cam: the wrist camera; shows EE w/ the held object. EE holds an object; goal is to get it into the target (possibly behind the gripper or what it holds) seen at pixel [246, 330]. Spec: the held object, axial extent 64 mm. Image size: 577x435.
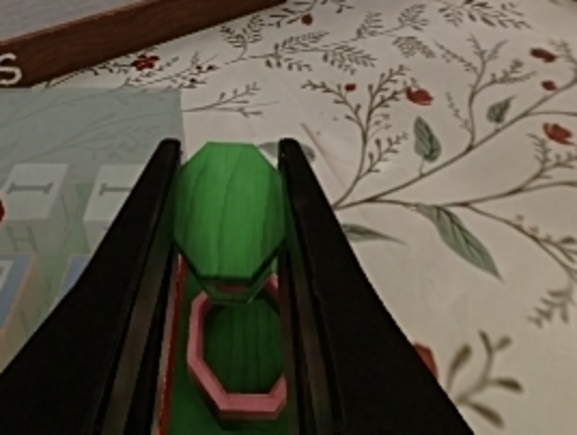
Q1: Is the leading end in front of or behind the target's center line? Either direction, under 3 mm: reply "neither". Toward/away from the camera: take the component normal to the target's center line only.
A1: Behind

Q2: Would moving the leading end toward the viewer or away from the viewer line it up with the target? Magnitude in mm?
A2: 11.1 mm toward

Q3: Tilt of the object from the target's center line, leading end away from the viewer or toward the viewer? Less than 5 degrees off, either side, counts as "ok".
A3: Away

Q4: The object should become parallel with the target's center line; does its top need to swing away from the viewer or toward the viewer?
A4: Away

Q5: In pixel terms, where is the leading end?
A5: [231, 254]

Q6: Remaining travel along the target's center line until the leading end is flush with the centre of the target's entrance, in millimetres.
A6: 14.1 mm

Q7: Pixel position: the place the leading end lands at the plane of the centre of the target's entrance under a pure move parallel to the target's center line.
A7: [233, 285]

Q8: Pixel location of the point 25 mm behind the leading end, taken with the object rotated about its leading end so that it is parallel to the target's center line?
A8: [227, 194]
